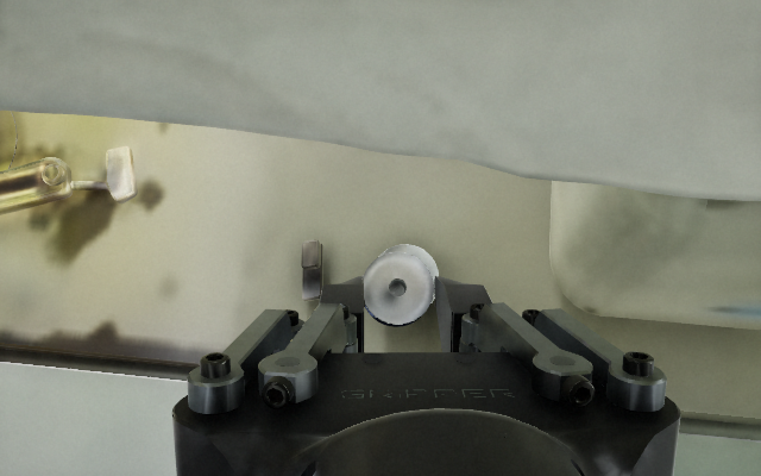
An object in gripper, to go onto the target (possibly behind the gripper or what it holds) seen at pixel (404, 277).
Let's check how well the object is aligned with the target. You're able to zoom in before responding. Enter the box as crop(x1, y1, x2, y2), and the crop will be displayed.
crop(280, 180, 480, 380)
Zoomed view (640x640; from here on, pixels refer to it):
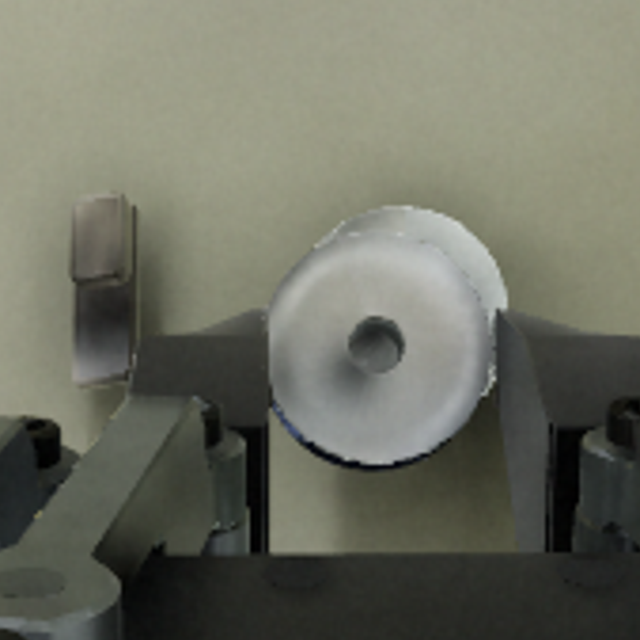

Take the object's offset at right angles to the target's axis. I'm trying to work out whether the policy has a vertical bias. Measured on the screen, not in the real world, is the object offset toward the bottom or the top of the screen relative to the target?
Bottom

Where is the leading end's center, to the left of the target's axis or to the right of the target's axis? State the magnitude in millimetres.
left, 2.9 mm

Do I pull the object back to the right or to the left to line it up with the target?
right

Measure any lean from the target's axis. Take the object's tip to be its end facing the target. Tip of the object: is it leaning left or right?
Left.

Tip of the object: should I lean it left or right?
Right.
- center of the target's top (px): [398, 312]
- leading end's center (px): [372, 359]
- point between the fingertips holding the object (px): [374, 334]
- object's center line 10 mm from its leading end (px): [376, 346]
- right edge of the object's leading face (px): [483, 359]
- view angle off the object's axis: 8°
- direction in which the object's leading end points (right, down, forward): [-0.02, 0.22, 0.98]
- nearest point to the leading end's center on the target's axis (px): [397, 305]
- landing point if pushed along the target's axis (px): [374, 365]
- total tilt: 6°
